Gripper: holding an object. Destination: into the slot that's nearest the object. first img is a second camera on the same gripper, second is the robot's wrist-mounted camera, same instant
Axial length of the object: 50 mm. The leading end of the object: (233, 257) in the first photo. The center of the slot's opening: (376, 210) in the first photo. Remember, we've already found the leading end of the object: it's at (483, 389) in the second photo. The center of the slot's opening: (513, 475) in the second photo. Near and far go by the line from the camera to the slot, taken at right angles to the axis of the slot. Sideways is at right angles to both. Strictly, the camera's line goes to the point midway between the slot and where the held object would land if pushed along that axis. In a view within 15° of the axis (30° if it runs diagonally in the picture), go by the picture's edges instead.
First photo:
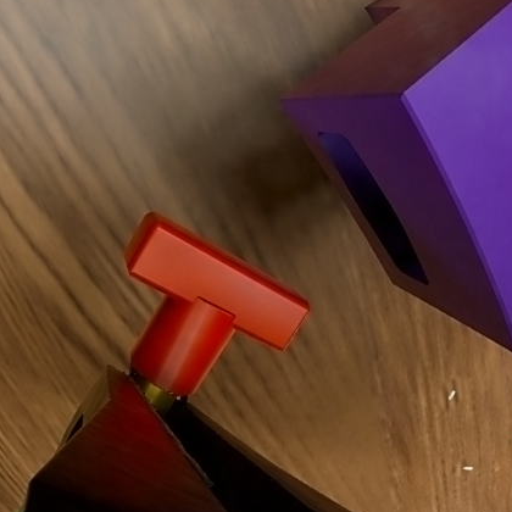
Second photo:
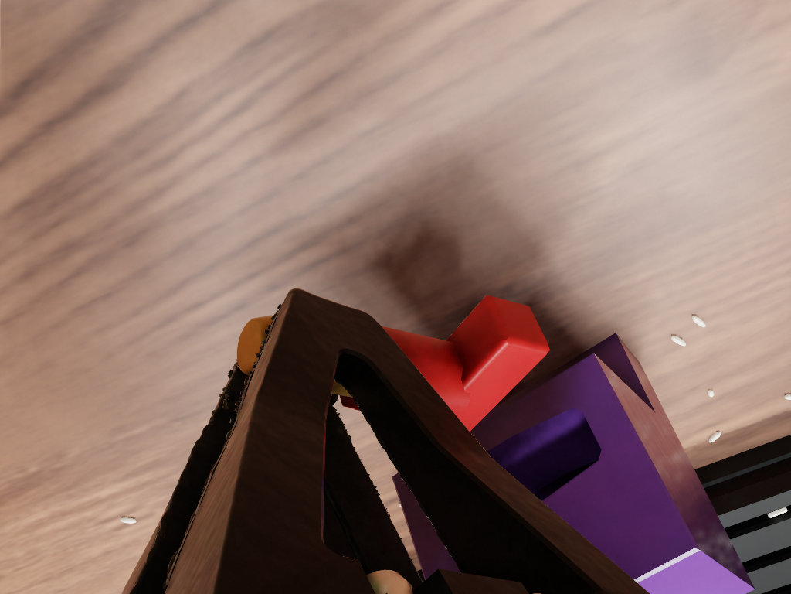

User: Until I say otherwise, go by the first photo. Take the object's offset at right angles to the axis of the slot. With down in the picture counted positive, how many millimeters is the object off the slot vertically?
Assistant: -11.3 mm
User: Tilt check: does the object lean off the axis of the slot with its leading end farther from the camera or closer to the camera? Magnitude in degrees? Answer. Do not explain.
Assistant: 11 degrees closer
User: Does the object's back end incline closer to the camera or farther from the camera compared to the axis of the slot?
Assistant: Farther
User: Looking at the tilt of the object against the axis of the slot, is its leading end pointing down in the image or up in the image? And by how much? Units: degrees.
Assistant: 19 degrees up
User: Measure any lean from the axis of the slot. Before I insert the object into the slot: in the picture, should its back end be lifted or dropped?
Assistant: Lifted
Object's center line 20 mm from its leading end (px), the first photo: (182, 339)
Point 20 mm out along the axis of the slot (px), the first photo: (305, 271)
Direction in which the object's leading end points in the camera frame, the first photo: [0.51, -0.85, -0.14]
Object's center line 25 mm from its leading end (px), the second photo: (377, 369)
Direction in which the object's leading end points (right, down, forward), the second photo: [0.80, 0.20, 0.56]
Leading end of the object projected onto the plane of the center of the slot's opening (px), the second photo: (547, 436)
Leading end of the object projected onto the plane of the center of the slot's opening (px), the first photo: (342, 168)
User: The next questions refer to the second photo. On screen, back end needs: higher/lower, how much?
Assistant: Higher, 18°
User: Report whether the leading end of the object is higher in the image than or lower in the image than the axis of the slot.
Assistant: Higher
